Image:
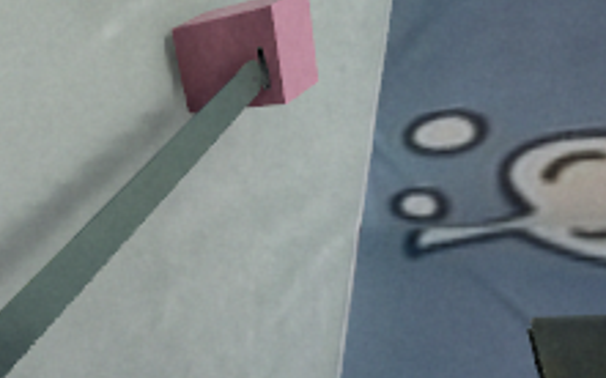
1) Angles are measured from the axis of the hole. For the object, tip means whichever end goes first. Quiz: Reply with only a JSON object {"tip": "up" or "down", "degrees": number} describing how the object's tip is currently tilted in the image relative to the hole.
{"tip": "up", "degrees": 8}
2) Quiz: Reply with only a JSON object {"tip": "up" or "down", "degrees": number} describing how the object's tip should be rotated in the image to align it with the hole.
{"tip": "down", "degrees": 8}
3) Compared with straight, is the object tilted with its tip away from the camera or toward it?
It's tilted with its tip away from the camera.
